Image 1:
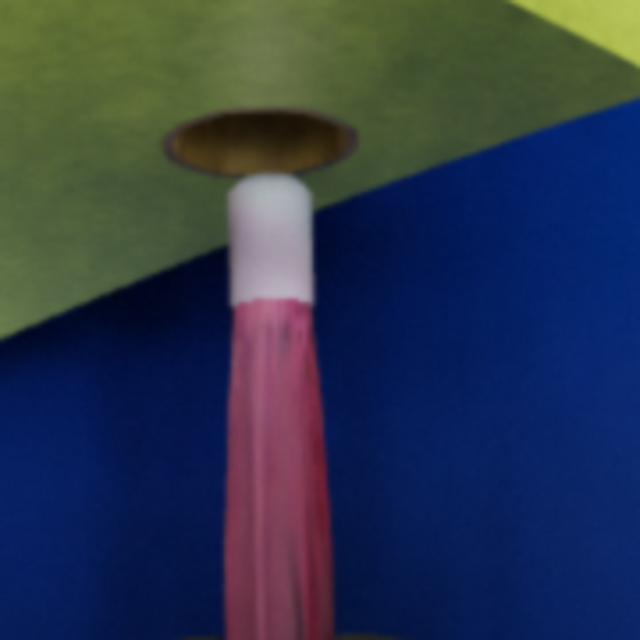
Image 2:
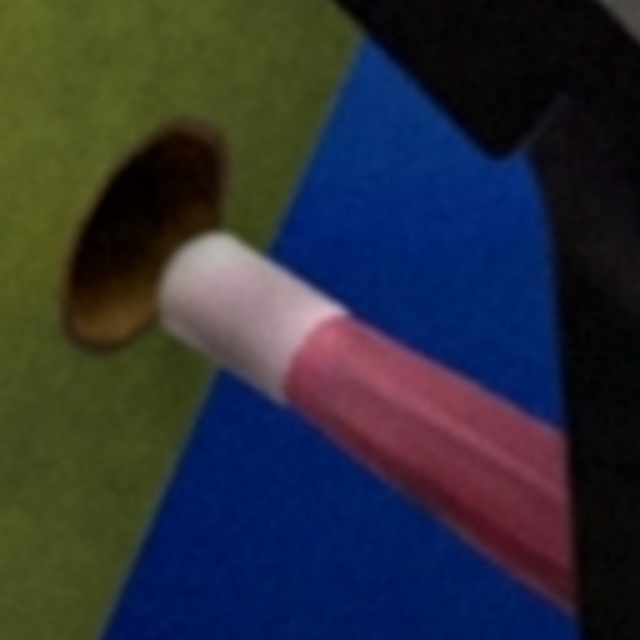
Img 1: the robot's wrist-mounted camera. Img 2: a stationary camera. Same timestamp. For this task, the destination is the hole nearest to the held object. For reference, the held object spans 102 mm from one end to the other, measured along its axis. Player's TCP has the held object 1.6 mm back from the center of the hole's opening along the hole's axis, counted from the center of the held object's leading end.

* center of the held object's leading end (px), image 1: [269, 177]
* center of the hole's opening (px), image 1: [260, 144]
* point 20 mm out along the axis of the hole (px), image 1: [269, 461]
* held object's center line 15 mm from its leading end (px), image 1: [274, 414]
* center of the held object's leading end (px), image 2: [179, 271]
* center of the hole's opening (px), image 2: [144, 235]
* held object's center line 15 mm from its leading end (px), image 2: [429, 434]
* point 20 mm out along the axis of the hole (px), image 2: [480, 423]
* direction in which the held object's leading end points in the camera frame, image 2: [-0.76, -0.49, 0.44]
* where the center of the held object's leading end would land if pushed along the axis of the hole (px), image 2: [153, 256]
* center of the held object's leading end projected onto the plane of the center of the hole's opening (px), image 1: [268, 154]

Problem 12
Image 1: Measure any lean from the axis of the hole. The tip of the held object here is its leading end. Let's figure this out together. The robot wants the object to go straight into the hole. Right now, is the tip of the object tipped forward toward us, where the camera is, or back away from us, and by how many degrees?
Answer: Forward toward us, 5.3 degrees.

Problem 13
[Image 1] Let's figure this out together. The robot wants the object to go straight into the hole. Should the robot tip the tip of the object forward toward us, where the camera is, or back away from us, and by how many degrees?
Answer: Back away from us, 5.3 degrees.

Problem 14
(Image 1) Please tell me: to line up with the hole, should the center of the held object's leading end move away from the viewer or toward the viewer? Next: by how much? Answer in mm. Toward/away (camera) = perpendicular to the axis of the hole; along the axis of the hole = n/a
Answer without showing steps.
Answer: 1.7 mm toward

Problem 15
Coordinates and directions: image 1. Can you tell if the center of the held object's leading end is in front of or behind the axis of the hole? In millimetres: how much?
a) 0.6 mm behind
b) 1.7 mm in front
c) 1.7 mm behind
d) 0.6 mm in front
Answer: c

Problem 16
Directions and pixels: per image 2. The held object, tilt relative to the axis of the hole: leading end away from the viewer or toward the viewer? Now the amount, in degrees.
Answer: 4.0° toward

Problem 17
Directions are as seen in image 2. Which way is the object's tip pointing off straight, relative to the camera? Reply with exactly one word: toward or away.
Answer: toward

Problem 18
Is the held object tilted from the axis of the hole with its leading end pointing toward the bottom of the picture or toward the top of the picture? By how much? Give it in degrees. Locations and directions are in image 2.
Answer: 3.6° up

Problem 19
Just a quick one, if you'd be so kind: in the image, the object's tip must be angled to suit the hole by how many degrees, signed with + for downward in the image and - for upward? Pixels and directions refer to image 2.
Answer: +3.6°
